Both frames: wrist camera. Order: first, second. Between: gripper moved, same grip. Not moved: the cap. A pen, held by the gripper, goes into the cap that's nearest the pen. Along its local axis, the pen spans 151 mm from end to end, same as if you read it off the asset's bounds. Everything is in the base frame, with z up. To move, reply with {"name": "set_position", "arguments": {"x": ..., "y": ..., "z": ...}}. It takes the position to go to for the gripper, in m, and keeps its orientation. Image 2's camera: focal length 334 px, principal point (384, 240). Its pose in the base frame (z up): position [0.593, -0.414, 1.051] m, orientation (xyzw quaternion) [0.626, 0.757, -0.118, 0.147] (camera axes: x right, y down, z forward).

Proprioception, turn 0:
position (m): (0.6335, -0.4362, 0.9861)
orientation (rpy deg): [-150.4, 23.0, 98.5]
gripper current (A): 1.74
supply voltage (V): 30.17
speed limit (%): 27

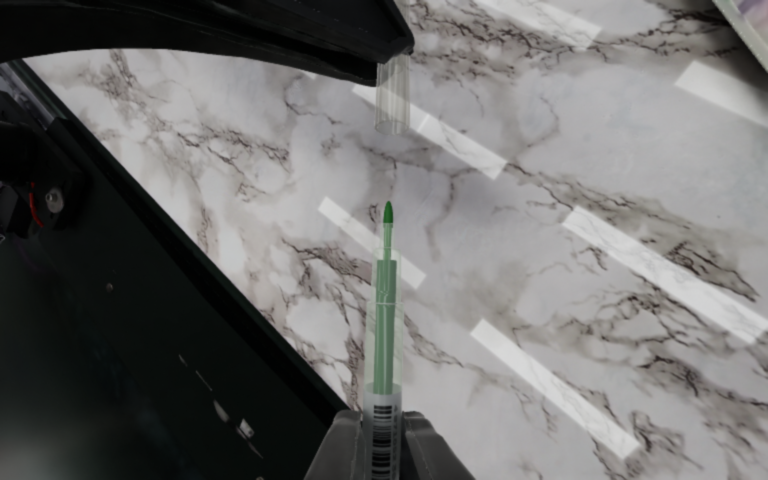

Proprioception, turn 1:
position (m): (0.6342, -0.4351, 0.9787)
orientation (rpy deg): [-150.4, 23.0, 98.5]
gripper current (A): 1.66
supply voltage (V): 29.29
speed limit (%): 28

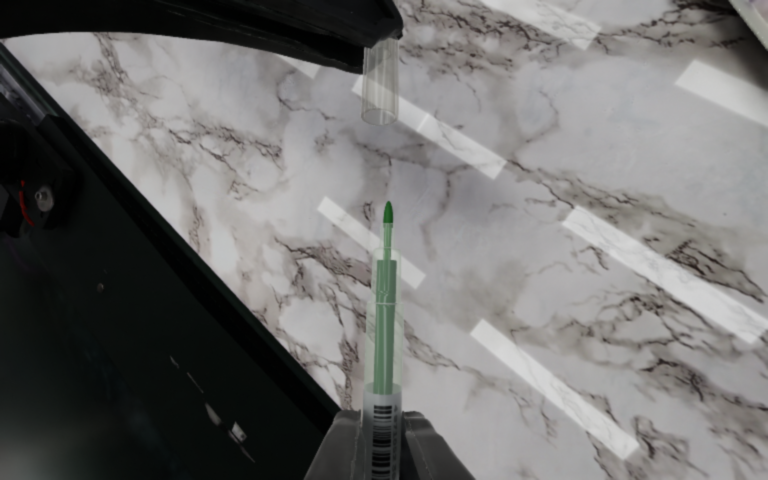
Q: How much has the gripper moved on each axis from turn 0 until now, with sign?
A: (0.0007, 0.0011, -0.0074)

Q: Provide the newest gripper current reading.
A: 1.66 A
